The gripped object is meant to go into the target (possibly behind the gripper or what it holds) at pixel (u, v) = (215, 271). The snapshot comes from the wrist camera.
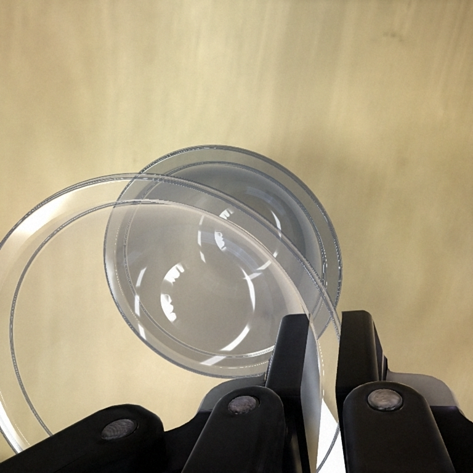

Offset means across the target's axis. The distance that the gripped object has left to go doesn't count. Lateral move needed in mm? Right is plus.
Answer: -0.8 mm

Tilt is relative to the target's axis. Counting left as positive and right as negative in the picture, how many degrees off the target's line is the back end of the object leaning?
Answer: -2.1°

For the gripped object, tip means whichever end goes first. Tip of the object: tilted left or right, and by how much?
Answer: Left by 2.1°

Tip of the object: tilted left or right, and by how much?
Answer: Left by 2.1°

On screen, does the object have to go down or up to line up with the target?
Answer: Up

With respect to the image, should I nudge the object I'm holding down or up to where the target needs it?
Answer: up

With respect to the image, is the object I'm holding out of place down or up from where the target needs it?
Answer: down

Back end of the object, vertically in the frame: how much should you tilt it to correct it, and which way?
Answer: 3.9°, down

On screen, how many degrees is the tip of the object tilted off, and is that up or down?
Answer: 3.9°, down
